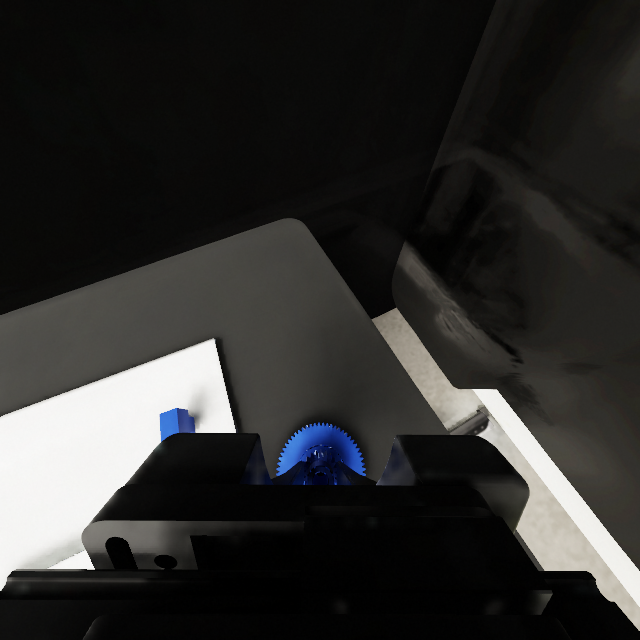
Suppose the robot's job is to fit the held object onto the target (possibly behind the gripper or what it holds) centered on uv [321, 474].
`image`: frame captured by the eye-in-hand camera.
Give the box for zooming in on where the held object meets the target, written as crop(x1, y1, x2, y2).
crop(250, 390, 400, 540)
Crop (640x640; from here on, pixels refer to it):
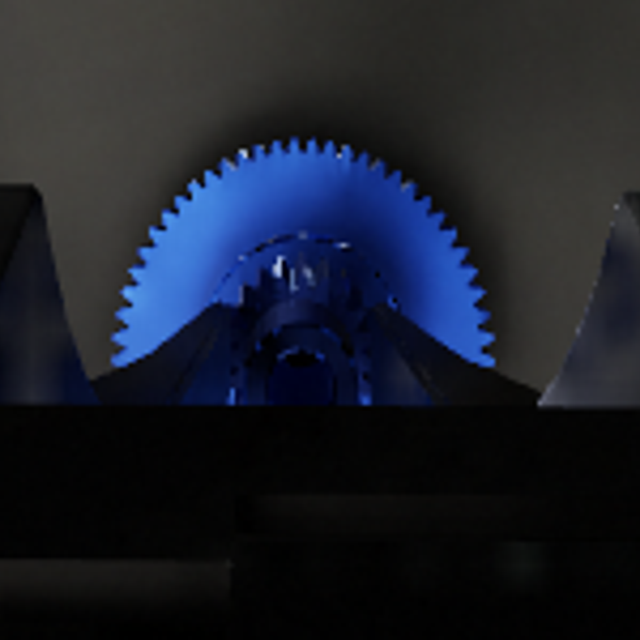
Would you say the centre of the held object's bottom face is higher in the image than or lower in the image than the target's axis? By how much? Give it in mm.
Higher, 3.6 mm
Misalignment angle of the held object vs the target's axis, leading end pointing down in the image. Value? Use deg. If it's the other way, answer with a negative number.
-10
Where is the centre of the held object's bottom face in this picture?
(299, 335)
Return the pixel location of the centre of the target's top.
(303, 360)
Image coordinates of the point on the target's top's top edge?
(302, 236)
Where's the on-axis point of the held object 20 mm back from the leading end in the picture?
(300, 388)
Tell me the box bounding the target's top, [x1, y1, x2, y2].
[194, 236, 411, 496]
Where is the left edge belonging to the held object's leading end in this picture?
(226, 336)
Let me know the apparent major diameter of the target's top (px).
260 px
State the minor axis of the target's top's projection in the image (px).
216 px
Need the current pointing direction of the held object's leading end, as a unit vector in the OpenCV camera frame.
[-0.01, 0.28, 0.96]
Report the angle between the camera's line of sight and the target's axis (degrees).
8°
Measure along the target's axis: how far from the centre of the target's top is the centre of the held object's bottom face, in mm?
Can't tell exactly from nearly end-on: about 0 to 10 mm. A side view would help.
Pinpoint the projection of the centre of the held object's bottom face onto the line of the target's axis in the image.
(303, 364)
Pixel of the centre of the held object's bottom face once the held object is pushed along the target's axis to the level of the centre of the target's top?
(299, 332)
